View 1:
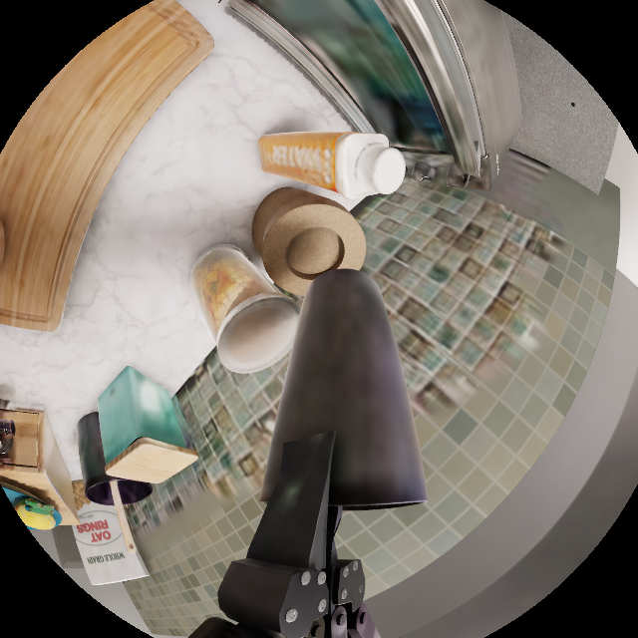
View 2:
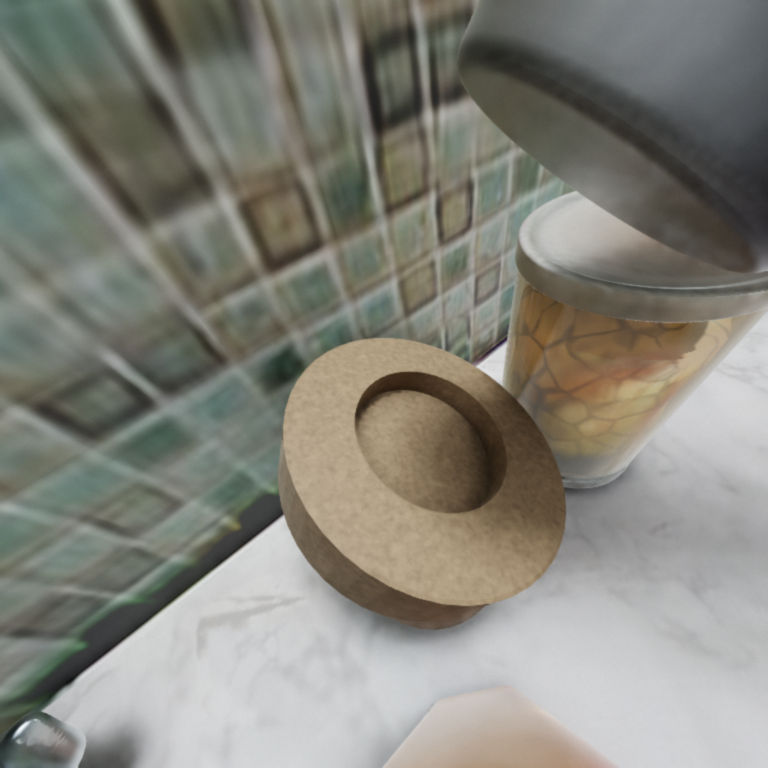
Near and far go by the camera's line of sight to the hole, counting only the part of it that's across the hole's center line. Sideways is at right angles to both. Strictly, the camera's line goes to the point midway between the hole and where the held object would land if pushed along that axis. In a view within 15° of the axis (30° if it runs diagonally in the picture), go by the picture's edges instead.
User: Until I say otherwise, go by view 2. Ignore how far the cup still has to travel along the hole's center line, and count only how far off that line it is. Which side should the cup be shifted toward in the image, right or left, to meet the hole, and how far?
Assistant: Right, 4 mm
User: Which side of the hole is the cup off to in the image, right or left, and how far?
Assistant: Left, 4 mm
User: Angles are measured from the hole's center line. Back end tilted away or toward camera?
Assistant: away
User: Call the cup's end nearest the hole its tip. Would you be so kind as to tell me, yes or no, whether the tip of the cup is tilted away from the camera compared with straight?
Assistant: No
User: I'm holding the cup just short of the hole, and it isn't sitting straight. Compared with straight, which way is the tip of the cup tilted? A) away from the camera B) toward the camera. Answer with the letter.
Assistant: B
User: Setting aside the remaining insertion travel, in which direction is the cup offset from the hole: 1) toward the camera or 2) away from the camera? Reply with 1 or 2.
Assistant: 1
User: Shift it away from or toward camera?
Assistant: Away
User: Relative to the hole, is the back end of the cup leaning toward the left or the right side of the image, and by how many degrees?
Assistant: Toward the right side, 8 degrees
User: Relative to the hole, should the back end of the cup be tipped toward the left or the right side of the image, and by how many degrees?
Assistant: Toward the left side, 8 degrees
